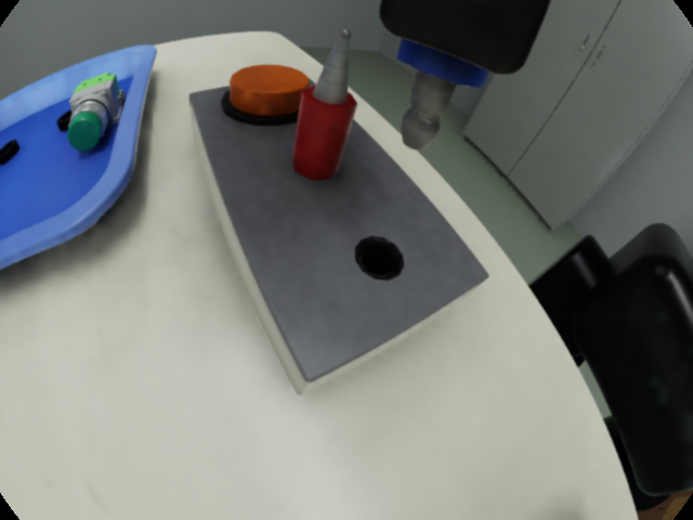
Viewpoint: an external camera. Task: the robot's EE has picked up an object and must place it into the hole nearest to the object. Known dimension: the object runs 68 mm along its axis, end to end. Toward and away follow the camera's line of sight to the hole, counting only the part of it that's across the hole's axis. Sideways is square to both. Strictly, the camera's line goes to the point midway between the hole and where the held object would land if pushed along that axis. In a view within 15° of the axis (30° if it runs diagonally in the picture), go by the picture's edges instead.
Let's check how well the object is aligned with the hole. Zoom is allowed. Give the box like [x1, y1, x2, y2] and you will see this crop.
[220, 0, 610, 390]
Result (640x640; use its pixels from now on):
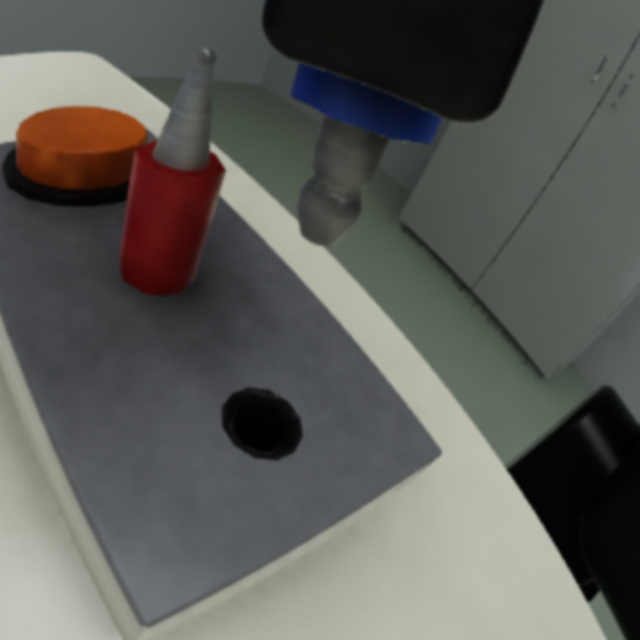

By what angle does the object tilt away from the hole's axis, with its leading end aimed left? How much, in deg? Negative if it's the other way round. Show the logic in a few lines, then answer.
Leading end at (317, 237)
10 mm back along its center line: (341, 171)
If it were straight, that would be at (347, 174)
The difference has a component of 6.6 px left
At about 8.37 px/mm, that's 6.6 / 8.37 = 0.8 mm
Its back end leans asin(0.8 / 10) = 5° that way, so its leading end points right
Final answer: -5

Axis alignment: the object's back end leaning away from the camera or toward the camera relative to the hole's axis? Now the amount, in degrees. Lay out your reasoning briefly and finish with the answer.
If it were straight, the object would be seen about 62° from end-on
It's seen about 62° from end-on
Its back end leans 62 - 62 = 0°
Final answer: 0°

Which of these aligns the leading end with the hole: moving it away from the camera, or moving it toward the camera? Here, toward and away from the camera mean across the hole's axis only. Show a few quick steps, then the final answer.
Leading end at (317, 237), hole at (262, 422)
Gap along the axis ≈ 35.0 mm
Pushed straight in, it lands at (243, 393)
Its miss has a component of 16.1 px away from the camera
Scale that way ≈ 4.27 px/mm
Offset = 16.1 / 4.27 = 3.8 mm
Final answer: toward
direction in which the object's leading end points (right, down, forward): [-0.16, 0.57, 0.80]
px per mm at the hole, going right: 5.6
